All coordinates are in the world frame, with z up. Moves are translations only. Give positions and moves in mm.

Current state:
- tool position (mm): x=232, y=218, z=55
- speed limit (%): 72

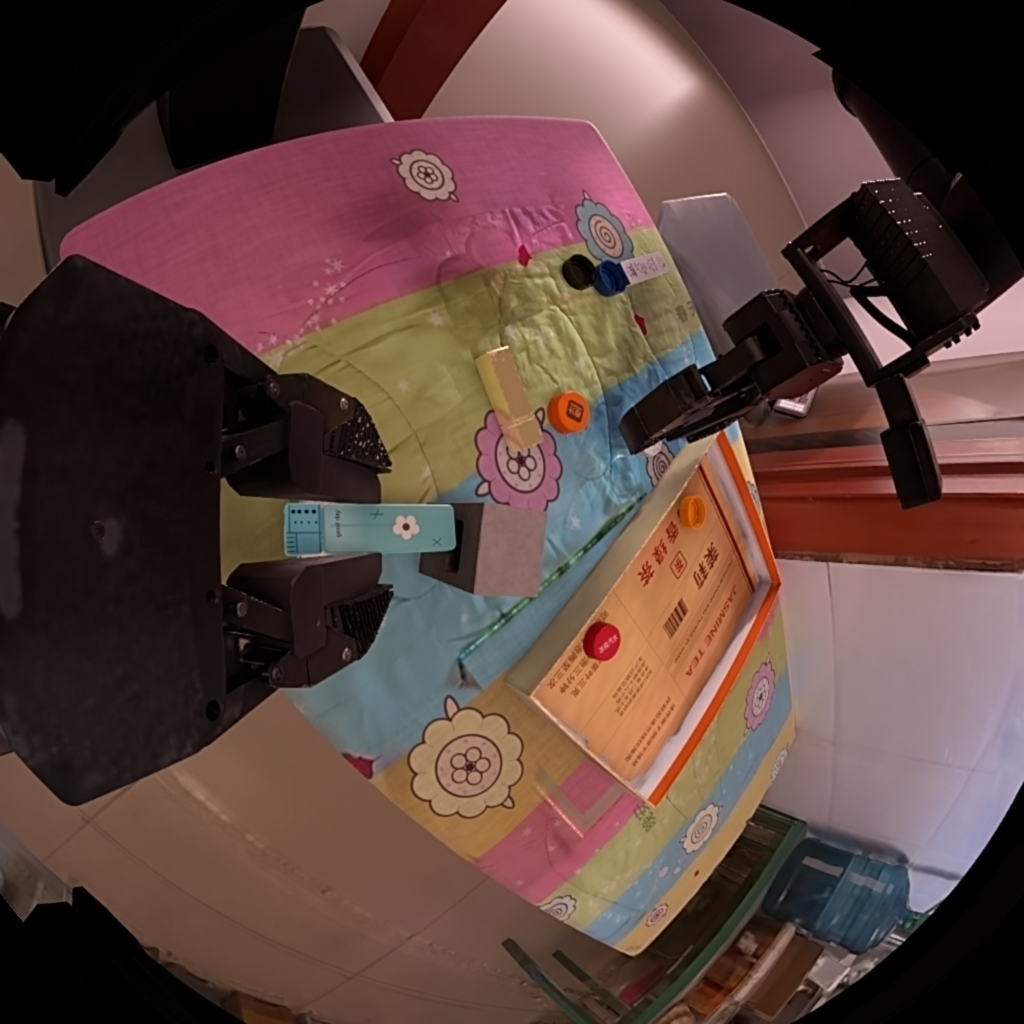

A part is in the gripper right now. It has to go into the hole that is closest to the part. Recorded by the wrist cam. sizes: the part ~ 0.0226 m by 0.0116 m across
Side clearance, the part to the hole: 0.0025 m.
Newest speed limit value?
72%
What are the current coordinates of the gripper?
x=232, y=218, z=55
